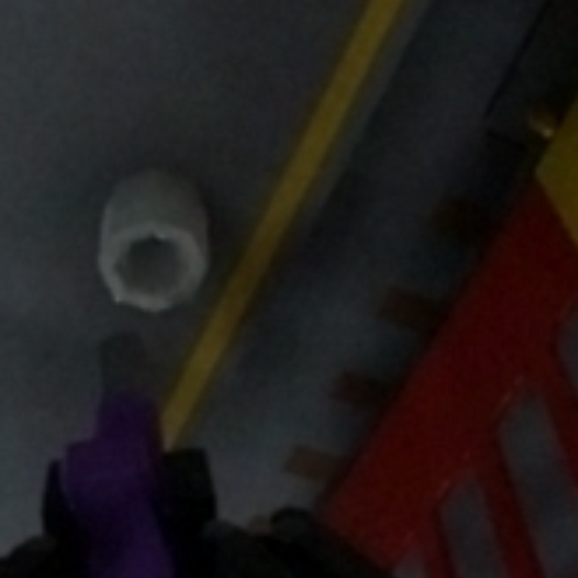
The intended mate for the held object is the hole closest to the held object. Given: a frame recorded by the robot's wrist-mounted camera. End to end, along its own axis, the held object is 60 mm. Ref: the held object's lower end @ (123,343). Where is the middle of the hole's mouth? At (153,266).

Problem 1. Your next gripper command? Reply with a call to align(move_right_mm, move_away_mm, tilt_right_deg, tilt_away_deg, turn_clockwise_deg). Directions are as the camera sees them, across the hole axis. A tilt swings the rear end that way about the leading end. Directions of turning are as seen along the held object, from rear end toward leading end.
align(5.3, -0.9, -3, 1, 0)
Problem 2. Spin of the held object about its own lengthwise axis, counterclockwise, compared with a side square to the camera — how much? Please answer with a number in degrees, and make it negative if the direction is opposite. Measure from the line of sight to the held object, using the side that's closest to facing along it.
14
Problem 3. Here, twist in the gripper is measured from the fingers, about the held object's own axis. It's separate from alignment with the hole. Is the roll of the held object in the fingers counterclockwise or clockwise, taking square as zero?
counterclockwise
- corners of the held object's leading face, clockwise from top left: (102,333), (135,325), (144,353), (111,361)
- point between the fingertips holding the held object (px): (131,503)
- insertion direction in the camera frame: [0.01, -0.52, 0.85]
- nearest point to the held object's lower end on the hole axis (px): (151,341)
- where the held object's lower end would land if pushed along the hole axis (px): (128,269)
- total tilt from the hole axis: 4°
